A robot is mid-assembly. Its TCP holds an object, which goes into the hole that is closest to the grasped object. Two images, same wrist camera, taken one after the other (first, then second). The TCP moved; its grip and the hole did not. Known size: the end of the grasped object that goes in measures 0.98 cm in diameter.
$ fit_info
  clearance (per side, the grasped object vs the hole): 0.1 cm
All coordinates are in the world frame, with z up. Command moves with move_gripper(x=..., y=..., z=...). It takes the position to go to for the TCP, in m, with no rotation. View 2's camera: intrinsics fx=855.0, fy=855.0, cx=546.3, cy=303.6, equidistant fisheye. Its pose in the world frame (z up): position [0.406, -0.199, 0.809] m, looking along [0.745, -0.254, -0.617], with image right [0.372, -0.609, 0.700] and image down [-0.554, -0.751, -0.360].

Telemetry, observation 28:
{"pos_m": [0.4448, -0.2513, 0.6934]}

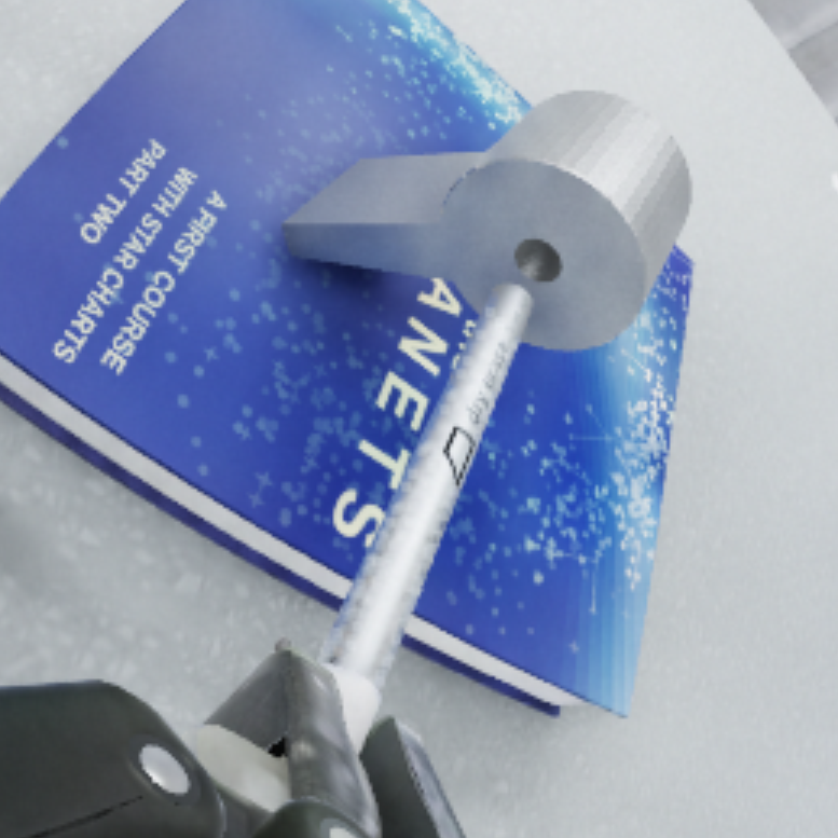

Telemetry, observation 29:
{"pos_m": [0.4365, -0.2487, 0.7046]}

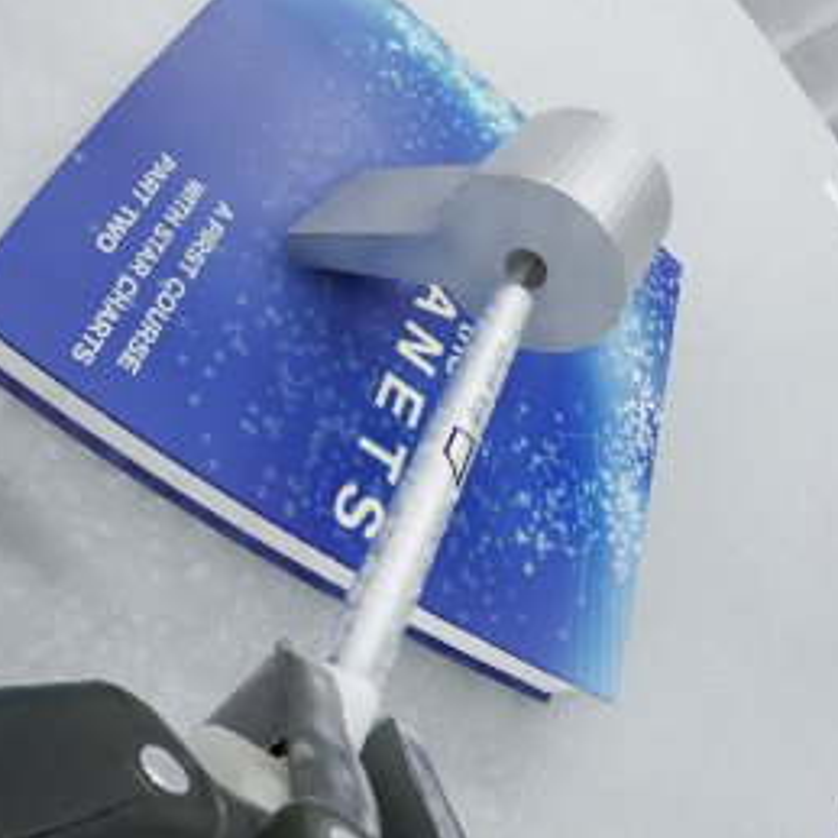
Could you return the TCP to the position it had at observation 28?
move_gripper(x=0.4448, y=-0.2513, z=0.6934)
